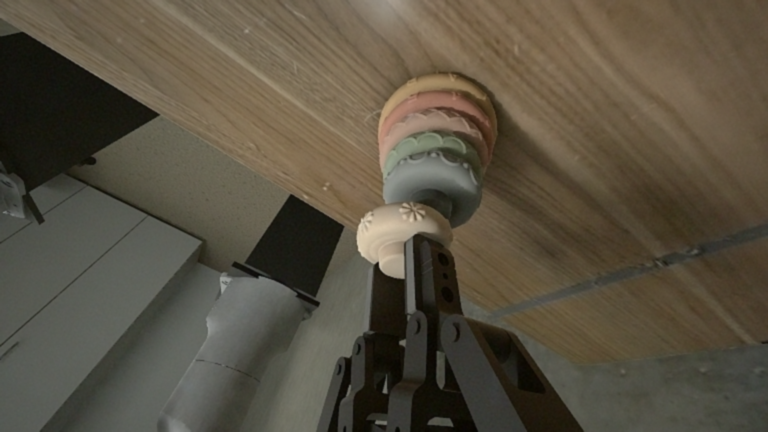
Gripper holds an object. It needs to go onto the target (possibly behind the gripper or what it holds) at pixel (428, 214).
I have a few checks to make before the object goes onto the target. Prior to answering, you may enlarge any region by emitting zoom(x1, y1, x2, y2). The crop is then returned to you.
zoom(340, 160, 490, 310)
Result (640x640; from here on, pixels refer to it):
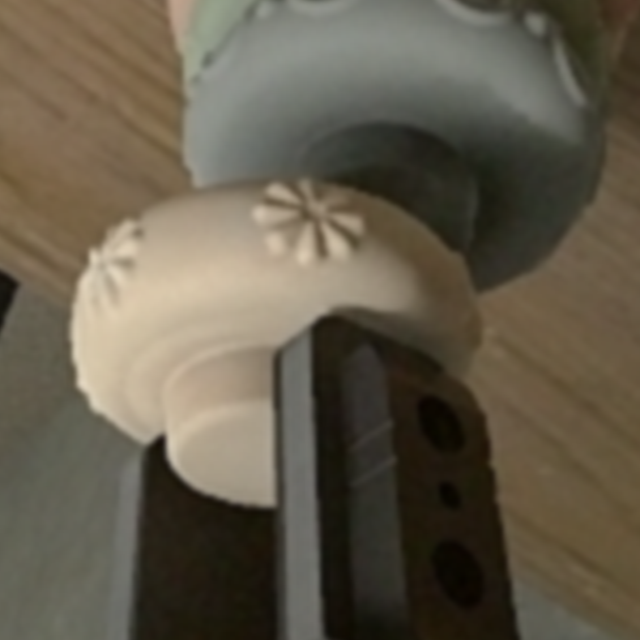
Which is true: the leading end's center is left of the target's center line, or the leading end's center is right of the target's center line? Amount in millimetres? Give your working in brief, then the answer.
Leading end at [271, 285], target at [377, 234]
Gap along the axis ≈ 12.1 mm
Pushed straight on, it lands at [284, 223]
Its miss has a component of 93.7 px left
Scale that way ≈ 7.14 px/mm
Offset = 93.7 / 7.14 = 13.1 mm
Answer: 13.1 mm left
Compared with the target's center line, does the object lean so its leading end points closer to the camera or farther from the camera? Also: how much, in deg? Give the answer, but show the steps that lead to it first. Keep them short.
If it were straight, the object would be seen about 48° from end-on
It's seen about 54° from end-on
Its back end leans 54 - 48 = 6° farther from the camera, so its leading end points closer to the camera
Answer: 6° closer
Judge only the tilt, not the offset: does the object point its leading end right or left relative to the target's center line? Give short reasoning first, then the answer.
Leading end at [271, 285]
20 mm back along its center line: [272, 415]
If it were straight, that would be at [246, 403]
The difference has a component of 26.3 px right
At about 8.11 px/mm, that's 26.3 / 8.11 = 3.2 mm
Its back end leans asin(3.2 / 20) = 9° that way, so its leading end points left
Answer: Left
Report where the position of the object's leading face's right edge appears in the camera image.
[445, 292]
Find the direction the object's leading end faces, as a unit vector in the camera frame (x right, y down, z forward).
[0.04, -0.78, 0.62]
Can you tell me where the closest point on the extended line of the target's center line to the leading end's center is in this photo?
[369, 297]
